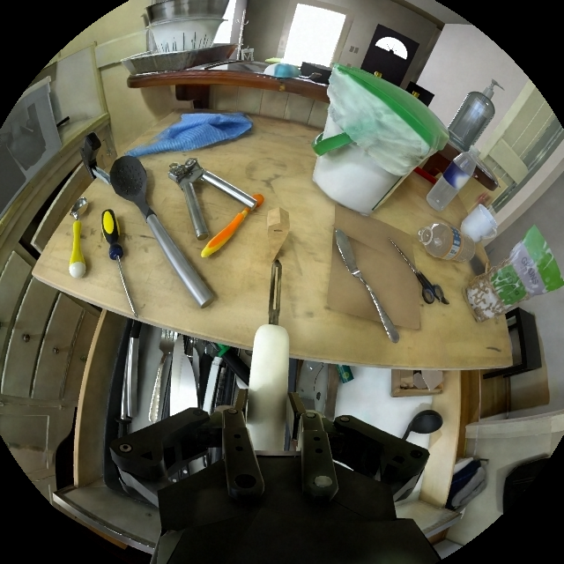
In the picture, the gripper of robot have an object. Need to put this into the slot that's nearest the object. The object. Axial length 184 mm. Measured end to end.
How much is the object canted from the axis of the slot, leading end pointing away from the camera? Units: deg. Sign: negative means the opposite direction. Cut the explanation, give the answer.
5

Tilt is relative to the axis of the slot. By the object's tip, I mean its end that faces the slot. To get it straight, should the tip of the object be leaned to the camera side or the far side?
Lean it 5° to the camera side.

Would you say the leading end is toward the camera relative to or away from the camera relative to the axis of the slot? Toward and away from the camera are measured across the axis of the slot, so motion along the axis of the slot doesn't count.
toward

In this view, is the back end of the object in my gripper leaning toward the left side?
Yes

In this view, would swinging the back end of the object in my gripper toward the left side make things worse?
Yes
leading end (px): (277, 259)
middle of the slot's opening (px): (278, 230)
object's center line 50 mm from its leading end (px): (273, 305)
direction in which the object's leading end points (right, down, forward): [0.06, -0.85, 0.52]
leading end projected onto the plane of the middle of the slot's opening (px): (276, 227)
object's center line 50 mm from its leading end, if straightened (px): (279, 307)
